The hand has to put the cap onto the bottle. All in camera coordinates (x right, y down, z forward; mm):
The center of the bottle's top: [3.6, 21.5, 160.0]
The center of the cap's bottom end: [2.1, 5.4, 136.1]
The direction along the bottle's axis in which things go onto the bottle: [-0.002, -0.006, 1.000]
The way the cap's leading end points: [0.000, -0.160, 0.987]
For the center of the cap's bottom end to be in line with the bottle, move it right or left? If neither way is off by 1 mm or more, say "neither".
Right
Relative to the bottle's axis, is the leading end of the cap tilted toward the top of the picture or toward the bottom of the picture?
Up
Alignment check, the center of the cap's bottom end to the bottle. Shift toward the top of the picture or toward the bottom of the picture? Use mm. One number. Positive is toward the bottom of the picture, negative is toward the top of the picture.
16.3
